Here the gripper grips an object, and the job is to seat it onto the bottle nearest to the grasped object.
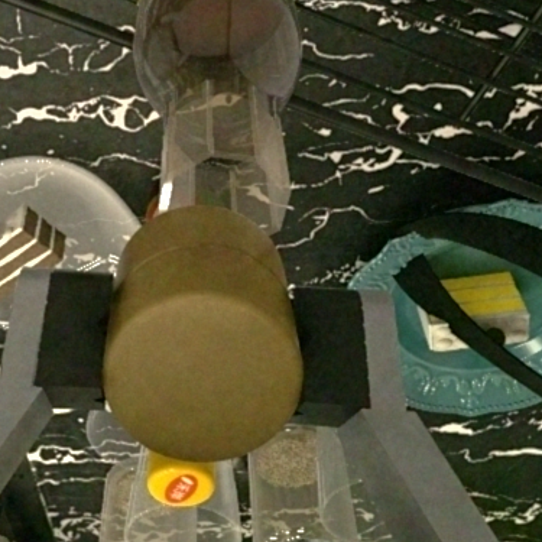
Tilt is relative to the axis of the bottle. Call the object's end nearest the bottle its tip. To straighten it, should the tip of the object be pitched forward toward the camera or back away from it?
The tip should be pitched forward toward the camera.

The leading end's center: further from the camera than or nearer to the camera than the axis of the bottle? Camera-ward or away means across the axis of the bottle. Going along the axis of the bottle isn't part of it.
Further

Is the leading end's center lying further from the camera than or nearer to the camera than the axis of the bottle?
Further
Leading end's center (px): (199, 279)
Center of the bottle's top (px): (223, 203)
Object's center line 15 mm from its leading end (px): (201, 333)
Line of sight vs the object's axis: 33°
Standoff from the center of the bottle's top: 8 mm
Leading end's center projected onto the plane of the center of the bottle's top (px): (199, 245)
